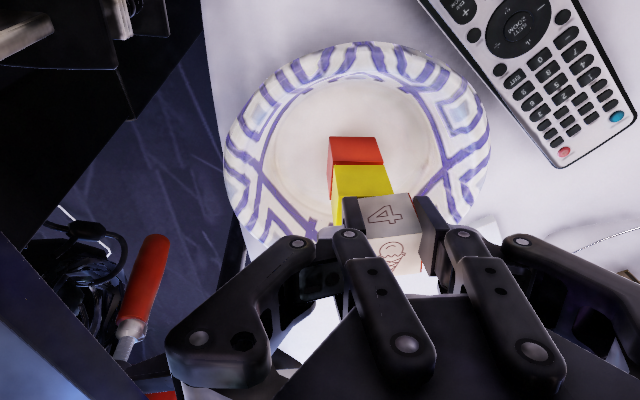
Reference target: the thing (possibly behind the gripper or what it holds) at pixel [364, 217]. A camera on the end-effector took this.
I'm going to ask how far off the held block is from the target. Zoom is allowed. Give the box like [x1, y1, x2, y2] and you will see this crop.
[300, 160, 450, 310]
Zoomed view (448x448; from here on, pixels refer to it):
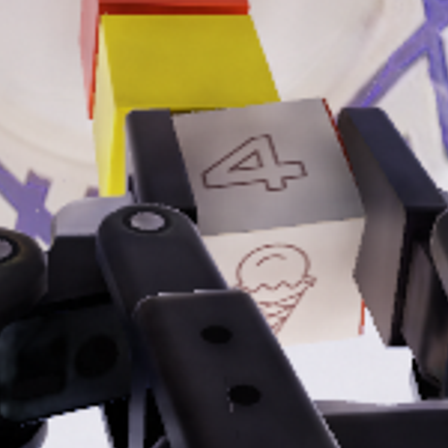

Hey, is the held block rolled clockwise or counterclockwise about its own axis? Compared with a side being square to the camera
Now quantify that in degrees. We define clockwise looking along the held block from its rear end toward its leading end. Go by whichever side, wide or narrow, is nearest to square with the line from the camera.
Clockwise, 10°

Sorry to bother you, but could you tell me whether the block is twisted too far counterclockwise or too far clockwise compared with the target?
Counterclockwise

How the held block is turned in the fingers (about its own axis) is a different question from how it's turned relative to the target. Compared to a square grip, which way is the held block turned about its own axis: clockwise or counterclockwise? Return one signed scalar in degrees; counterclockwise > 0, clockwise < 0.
7

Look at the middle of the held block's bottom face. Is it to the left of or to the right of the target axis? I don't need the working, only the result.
Right

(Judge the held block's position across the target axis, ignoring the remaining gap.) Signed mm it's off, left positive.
-8.1 mm

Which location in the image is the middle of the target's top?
(191, 172)

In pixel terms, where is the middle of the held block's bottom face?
(238, 167)

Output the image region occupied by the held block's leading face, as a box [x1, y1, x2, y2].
[148, 94, 324, 234]

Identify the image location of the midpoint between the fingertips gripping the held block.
(247, 157)

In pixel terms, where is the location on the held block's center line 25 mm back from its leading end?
(266, 273)

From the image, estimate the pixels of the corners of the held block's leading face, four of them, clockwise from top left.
(148, 117), (324, 94), (320, 214), (159, 234)

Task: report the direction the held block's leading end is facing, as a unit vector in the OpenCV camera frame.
[-0.04, -0.63, 0.78]

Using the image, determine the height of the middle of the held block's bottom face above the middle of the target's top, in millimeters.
1.9 mm

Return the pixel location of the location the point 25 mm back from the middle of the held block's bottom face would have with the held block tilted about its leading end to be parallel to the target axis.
(267, 274)

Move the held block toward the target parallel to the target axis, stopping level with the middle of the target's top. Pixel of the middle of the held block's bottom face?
(236, 160)

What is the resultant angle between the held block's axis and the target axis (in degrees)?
1°
